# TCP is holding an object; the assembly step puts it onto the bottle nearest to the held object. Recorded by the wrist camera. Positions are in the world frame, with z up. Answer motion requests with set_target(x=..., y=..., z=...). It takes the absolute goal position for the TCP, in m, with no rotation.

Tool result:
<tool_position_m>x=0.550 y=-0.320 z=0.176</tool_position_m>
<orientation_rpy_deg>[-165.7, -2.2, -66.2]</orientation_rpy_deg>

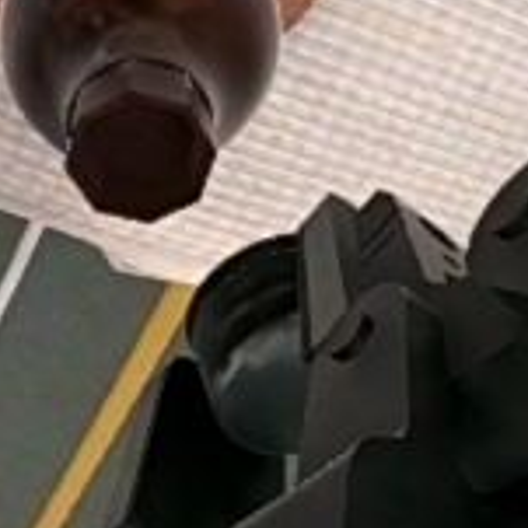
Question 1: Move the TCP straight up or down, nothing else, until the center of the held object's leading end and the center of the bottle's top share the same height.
set_target(x=0.550, y=-0.320, z=0.160)
